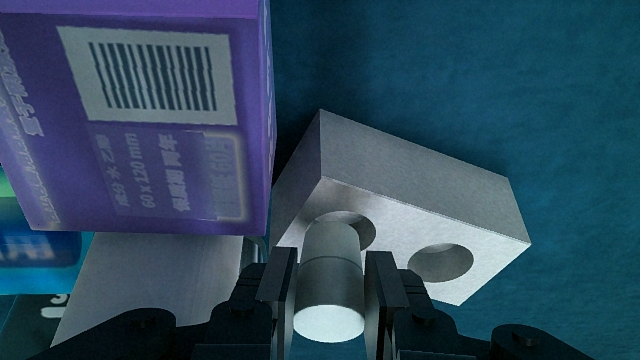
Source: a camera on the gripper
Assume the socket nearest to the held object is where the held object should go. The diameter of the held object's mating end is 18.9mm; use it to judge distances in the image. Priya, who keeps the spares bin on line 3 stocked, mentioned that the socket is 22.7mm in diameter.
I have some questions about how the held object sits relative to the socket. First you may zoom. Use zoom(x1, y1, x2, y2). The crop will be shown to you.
zoom(200, 120, 430, 350)
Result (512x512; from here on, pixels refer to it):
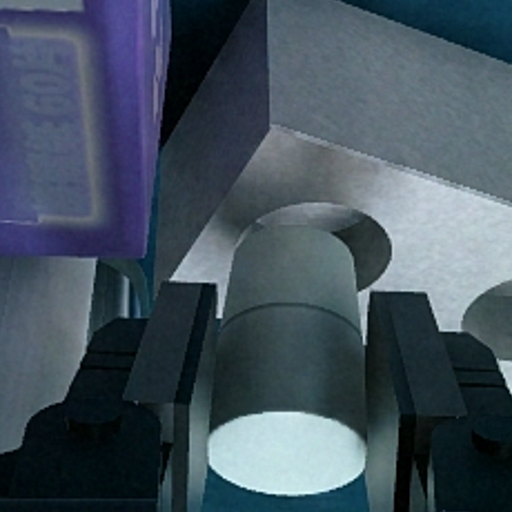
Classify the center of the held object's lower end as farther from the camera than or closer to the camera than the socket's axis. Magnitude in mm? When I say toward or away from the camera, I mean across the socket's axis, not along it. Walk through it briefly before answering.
Leading end at (293, 261), socket at (313, 255)
Gap along the axis ≈ 5.3 mm
Pushed straight in, it lands at (292, 231)
Its miss has a component of 24.1 px closer to the camera
Scale that way ≈ 4.48 px/mm
Offset = 24.1 / 4.48 = 5.4 mm
Answer: 5.4 mm closer
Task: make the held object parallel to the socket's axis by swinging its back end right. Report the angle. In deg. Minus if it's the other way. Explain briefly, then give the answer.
Leading end at (293, 261)
30 mm back along its center line: (286, 456)
If it were straight, that would be at (300, 454)
The difference has a component of 14.6 px left
At about 8.24 px/mm, that's 14.6 / 8.24 = 1.8 mm
Its back end leans asin(1.8 / 30) = 3° that way, so its leading end points right
Answer: 3
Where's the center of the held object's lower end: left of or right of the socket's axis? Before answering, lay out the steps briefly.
Leading end at (293, 261), socket at (313, 255)
Gap along the axis ≈ 5.3 mm
Pushed straight in, it lands at (292, 231)
Its miss has a component of 20.2 px left
Scale that way ≈ 6.99 px/mm
Offset = 20.2 / 6.99 = 2.9 mm
Answer: left
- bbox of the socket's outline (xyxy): [235, 203, 391, 302]
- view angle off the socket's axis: 51°
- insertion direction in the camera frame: [-0.02, -0.71, 0.70]
